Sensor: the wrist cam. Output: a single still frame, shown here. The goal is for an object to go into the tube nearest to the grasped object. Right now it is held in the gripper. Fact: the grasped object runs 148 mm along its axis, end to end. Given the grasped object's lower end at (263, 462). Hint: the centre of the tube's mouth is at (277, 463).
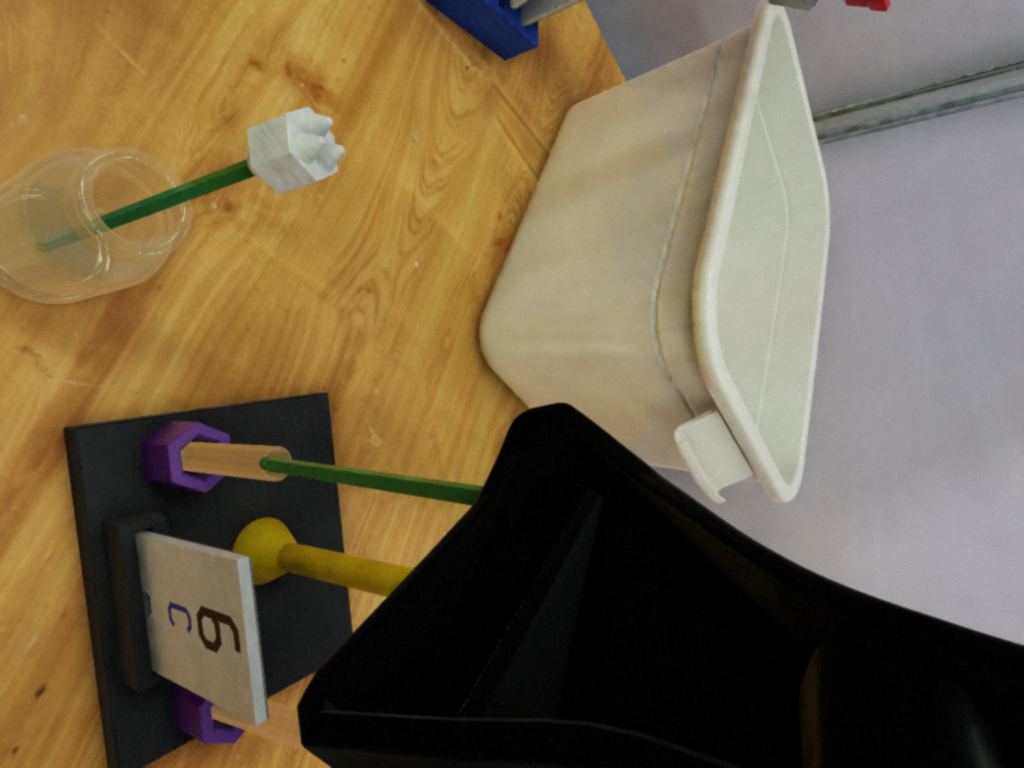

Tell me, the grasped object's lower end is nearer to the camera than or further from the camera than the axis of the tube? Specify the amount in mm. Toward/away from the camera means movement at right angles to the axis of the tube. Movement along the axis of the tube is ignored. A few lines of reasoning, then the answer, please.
Leading end at (263, 462), tube at (277, 463)
Gap along the axis ≈ 7.0 mm
Pushed straight in, it lands at (251, 461)
Its miss has a component of 25.5 px nearer to the camera
Scale that way ≈ 2.55 px/mm
Offset = 25.5 / 2.55 = 10.0 mm
=> 10.0 mm nearer

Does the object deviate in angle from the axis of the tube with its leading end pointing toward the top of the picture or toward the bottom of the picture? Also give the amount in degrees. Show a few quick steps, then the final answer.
Leading end at (263, 462)
50 mm back along its center line: (350, 476)
If it were straight, that would be at (359, 471)
The difference has a component of 6.0 px toward the bottom of the picture
At about 3.47 px/mm, that's 6.0 / 3.47 = 1.7 mm
Its rear end leans asin(1.7 / 50) = 2° that way, so its leading end points toward the top of the picture
=> 2° up

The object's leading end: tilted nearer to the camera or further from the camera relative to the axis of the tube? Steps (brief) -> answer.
Leading end at (263, 462)
50 mm back along its center line: (350, 476)
If it were straight, that would be at (359, 471)
The difference has a component of 7.4 px nearer to the camera
At about 2.71 px/mm, that's 7.4 / 2.71 = 2.7 mm
Its rear end leans asin(2.7 / 50) = 3° that way, so its leading end points further from the camera
=> Further

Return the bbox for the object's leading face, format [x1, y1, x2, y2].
[257, 456, 268, 469]

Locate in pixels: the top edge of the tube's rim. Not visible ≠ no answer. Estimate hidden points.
(279, 449)

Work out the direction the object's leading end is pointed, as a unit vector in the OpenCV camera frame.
[-0.76, 0.00, 0.65]

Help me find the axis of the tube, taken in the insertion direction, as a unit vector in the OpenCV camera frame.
[-0.80, 0.03, 0.60]

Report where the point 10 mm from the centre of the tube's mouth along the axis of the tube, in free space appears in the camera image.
(293, 465)

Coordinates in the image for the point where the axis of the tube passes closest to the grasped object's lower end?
(288, 464)

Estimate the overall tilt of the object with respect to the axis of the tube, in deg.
4

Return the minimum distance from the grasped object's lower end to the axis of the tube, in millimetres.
10.0
